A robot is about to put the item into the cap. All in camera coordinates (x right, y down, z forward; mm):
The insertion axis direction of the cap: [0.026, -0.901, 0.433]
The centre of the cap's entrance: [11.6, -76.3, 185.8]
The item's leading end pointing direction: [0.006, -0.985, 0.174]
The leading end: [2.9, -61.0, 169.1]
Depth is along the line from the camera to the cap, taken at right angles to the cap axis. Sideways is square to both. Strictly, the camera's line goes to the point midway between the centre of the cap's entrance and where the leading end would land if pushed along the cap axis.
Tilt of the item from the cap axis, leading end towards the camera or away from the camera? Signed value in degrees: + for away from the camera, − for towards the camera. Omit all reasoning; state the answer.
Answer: -16

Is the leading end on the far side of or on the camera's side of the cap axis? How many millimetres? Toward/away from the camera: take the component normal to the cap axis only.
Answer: 8.6 mm to the camera's side

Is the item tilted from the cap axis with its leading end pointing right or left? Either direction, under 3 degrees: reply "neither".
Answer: neither

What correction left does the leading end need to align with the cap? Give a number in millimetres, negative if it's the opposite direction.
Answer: -7.9
